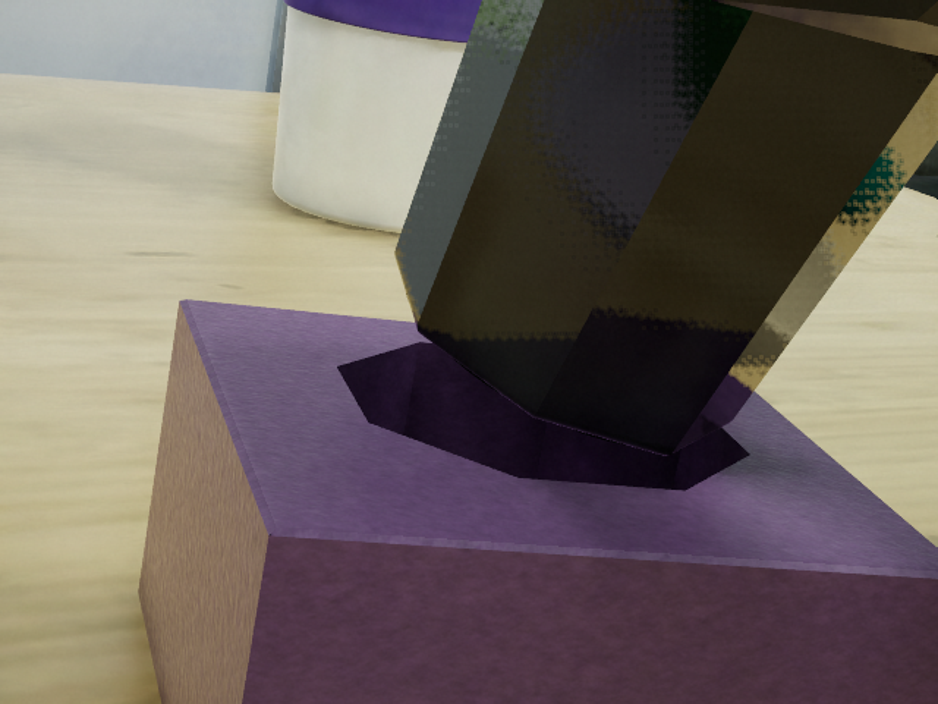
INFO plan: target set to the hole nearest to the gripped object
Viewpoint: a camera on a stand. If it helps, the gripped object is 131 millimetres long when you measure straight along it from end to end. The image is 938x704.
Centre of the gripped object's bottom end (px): (558, 345)
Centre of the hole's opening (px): (541, 410)
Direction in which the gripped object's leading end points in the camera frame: [-0.41, 0.81, 0.41]
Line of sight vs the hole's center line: 73°
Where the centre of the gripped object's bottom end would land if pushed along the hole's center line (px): (545, 410)
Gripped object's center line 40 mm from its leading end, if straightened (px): (614, 69)
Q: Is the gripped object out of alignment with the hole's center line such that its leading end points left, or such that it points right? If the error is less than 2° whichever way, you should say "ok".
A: Left
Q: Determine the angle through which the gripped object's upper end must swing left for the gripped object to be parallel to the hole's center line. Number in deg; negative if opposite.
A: 15
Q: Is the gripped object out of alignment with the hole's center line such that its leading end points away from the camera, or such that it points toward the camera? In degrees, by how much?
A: Away, 9°
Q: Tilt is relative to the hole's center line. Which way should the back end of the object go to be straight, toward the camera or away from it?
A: Away from the camera, by 9°.
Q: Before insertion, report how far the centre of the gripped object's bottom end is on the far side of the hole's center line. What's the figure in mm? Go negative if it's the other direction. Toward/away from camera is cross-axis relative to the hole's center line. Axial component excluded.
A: 0
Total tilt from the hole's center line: 18°
